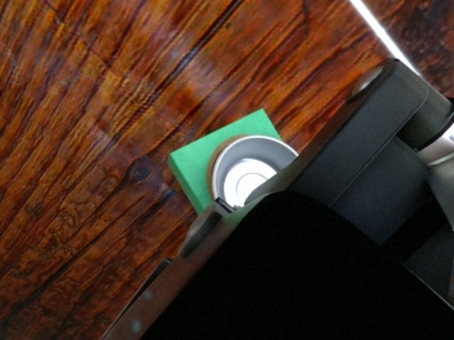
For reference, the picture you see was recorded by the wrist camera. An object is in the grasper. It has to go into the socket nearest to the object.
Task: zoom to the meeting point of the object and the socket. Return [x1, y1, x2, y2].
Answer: [150, 100, 340, 290]
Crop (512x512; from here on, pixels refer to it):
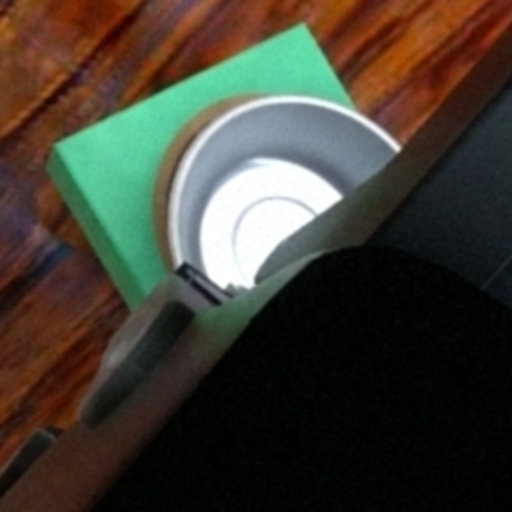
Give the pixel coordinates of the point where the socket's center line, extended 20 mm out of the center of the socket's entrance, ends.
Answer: [311, 201]
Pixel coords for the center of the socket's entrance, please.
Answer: [276, 214]
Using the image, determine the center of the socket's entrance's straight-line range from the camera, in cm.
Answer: 16.7 cm
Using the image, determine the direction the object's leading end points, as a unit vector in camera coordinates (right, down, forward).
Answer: [-0.29, 0.32, 0.90]
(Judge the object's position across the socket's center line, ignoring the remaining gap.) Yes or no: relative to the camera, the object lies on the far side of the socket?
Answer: No
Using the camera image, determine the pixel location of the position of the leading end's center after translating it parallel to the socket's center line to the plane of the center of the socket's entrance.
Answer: [276, 250]
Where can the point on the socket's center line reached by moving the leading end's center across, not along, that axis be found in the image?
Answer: [282, 211]
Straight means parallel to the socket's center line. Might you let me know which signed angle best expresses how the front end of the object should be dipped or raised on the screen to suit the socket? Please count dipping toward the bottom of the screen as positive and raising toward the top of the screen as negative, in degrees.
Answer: -7.3°
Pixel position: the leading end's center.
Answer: [283, 249]
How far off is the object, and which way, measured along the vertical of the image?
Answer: 10.2 mm toward the bottom
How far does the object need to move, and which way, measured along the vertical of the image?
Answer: 10.2 mm toward the top
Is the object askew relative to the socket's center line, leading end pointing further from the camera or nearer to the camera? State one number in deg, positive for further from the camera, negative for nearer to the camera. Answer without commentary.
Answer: 1.3
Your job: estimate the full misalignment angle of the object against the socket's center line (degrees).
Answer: 7.4 deg
